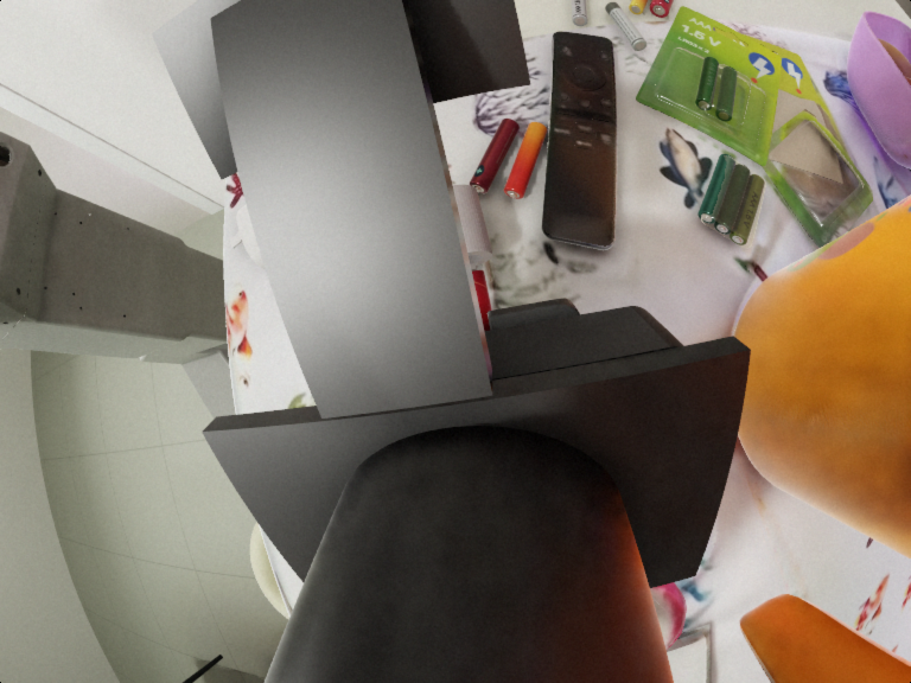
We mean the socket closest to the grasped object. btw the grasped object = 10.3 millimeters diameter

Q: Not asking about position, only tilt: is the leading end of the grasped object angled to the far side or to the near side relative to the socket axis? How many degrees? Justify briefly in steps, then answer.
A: If it were straight, the grasped object would be seen about 73° from end-on
It's seen about 83° from end-on
Its back end leans 83 - 73 = 10° to the far side, so its leading end points to the near side
Answer: near side, 10°
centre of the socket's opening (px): (469, 260)
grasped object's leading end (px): (471, 269)
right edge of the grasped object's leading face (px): (483, 267)
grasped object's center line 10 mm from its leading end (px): (476, 292)
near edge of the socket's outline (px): (468, 255)
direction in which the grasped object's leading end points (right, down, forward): [-0.20, -0.98, -0.05]
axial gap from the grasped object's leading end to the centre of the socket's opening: 4.6 mm
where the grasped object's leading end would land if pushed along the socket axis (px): (469, 259)
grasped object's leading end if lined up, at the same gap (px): (471, 270)
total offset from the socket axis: 0.4 mm
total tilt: 9°
